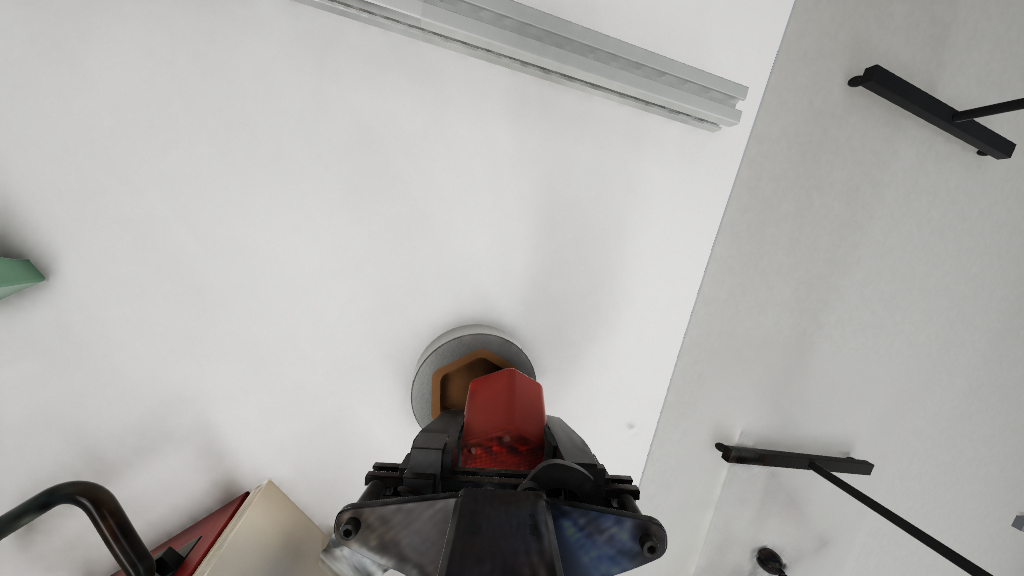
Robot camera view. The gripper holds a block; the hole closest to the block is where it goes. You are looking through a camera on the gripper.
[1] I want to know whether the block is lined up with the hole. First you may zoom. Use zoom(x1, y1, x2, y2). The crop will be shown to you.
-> zoom(370, 300, 570, 500)
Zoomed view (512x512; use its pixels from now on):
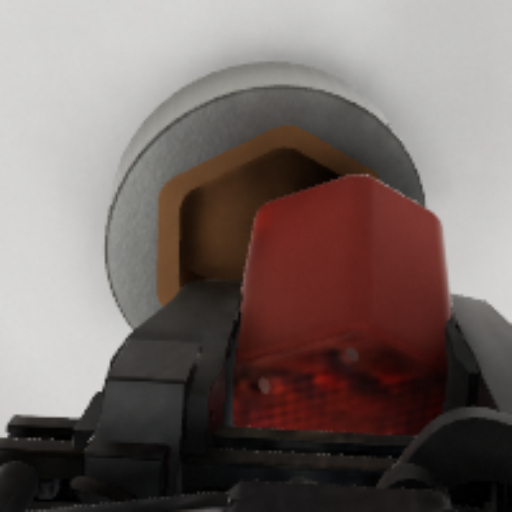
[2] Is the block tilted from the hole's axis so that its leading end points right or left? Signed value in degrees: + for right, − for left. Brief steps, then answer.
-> Leading end at (347, 248)
30 mm back along its center line: (342, 365)
If it were straight, that would be at (380, 330)
The difference has a component of 46.1 px left
At about 5.5 px/mm, that's 46.1 / 5.5 = 8.4 mm
Its back end leans asin(8.4 / 30) = 16° that way, so its leading end points right
=> +16
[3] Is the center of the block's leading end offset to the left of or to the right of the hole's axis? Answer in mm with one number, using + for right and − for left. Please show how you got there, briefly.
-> Leading end at (347, 248), hole at (272, 240)
Gap along the axis ≈ 9.8 mm
Pushed straight in, it lands at (338, 226)
Its miss has a component of 67.1 px right
Scale that way ≈ 4.48 px/mm
Offset = 67.1 / 4.48 = 15.0 mm
=> +15.0
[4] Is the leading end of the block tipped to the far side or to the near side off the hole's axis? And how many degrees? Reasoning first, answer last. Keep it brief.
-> Leading end at (347, 248)
30 mm back along its center line: (342, 365)
If it were straight, that would be at (380, 330)
The difference has a component of 24.9 px to the far side
At about 4.7 px/mm, that's 24.9 / 4.7 = 5.3 mm
Its back end leans asin(5.3 / 30) = 10° that way, so its leading end points to the near side
=> Near side, 10°
